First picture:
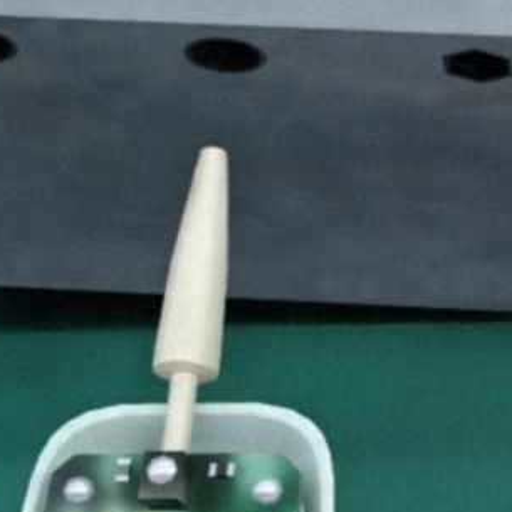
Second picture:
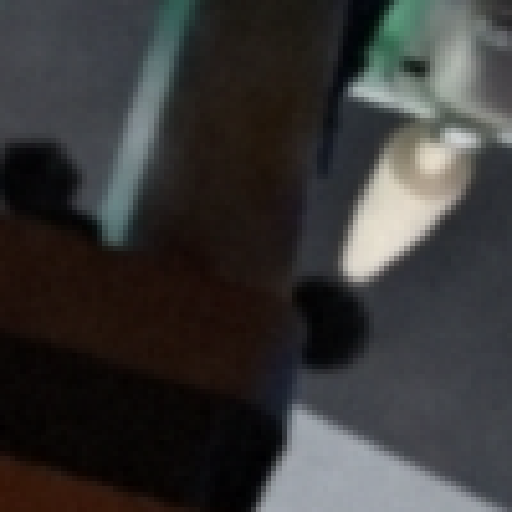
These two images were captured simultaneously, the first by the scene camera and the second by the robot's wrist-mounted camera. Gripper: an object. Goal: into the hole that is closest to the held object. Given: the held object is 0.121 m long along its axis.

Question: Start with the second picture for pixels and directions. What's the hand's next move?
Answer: Move the object 1.0 mm left and 1.7 mm toward the bottom of the picture. Then guide it straight in.
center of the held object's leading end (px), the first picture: (213, 152)
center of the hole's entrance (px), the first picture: (225, 55)
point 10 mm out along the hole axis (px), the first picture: (214, 142)
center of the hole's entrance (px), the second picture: (318, 324)
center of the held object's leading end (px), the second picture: (358, 265)
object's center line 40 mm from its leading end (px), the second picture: (483, 83)
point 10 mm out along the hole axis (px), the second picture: (344, 285)
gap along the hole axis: 10.3 mm
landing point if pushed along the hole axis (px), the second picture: (331, 306)
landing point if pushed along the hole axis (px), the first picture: (224, 63)
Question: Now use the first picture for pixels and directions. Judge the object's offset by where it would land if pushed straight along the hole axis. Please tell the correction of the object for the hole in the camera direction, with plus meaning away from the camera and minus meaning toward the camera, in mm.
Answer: -2.0 mm
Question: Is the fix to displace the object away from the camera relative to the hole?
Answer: No
